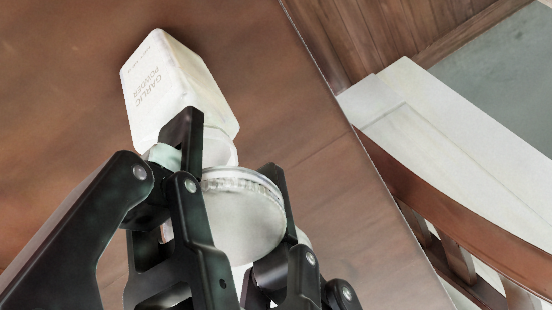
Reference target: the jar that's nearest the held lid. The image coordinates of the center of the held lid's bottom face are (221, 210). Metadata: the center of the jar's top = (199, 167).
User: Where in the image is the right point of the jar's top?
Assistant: (238, 153)

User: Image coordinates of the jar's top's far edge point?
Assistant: (209, 193)

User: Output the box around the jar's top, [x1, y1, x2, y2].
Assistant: [159, 135, 238, 197]

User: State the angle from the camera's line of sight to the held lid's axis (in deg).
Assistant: 47°

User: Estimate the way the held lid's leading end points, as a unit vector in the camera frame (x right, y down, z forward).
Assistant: [-0.01, -0.54, 0.84]

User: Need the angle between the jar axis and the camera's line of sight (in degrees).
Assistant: 46°

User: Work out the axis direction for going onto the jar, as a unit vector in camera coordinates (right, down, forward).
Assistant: [-0.21, -0.56, 0.80]

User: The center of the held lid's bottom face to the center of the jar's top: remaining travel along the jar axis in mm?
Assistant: 39 mm

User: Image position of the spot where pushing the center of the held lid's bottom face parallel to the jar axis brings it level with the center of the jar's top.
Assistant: (195, 142)

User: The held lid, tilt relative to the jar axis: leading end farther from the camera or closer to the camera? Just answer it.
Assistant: farther

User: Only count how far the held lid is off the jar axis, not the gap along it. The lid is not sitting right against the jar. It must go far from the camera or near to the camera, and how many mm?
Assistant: Far from the camera, by 16 mm.

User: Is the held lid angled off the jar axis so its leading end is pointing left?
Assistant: no

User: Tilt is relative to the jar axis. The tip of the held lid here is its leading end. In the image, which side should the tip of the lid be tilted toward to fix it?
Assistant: Left
